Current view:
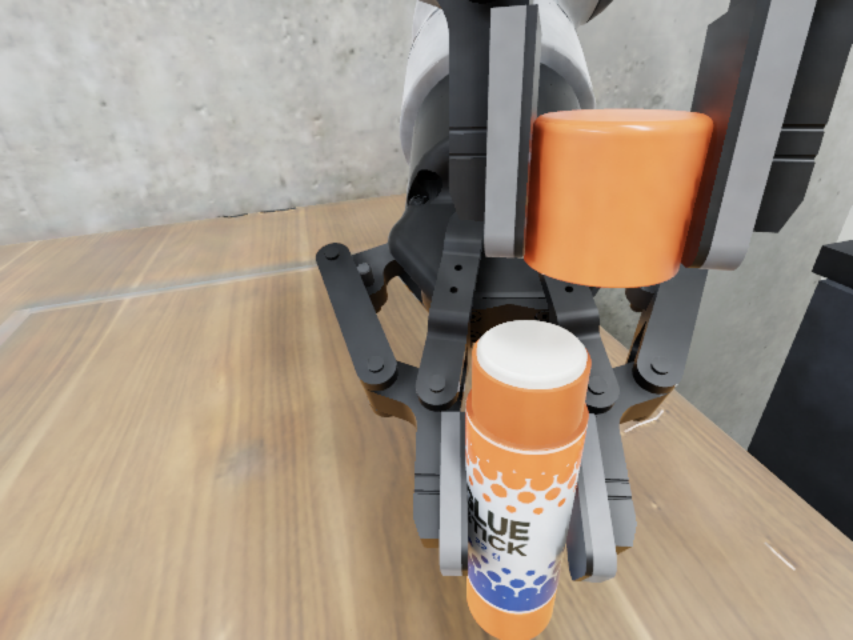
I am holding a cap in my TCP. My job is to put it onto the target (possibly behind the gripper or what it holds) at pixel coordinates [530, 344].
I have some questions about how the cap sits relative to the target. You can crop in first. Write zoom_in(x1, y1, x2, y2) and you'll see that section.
zoom_in(370, 0, 810, 440)
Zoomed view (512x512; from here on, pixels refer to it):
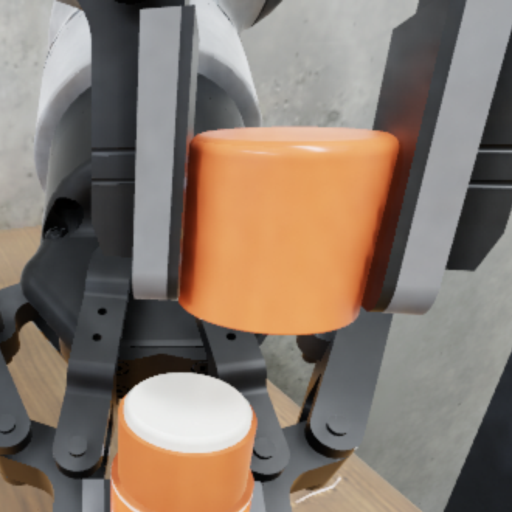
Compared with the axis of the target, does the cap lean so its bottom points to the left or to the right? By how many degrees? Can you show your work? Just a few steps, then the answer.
Bottom at [263, 300]
20 mm back along its center line: [284, 168]
If it were straight, that would be at [283, 169]
The difference has a component of 1.6 px to the right
At about 7.5 px/mm, that's 1.6 / 7.5 = 0.2 mm
Its back end leans asin(0.2 / 20) = 1° that way, so its bottom points to the left
Answer: 1° left
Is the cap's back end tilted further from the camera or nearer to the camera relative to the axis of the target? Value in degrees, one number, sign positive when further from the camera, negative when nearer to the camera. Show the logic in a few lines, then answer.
If it were straight, the cap would be seen about 67° from end-on
It's seen about 70° from end-on
Its back end leans 70 - 67 = 3° further from the camera, so its bottom points nearer to the camera
Answer: 3
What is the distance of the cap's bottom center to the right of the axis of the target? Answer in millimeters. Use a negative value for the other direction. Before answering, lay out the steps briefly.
Bottom at [263, 300], target at [186, 401]
Gap along the axis ≈ 19.5 mm
Pushed straight on, it lands at [248, 401]
Its miss has a component of 62.2 px to the right
Scale that way ≈ 5.77 px/mm
Offset = 62.2 / 5.77 = 10.8 mm
Answer: 10.8
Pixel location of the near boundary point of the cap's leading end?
[265, 334]
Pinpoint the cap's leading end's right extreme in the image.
[357, 307]
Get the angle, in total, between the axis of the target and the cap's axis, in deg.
3
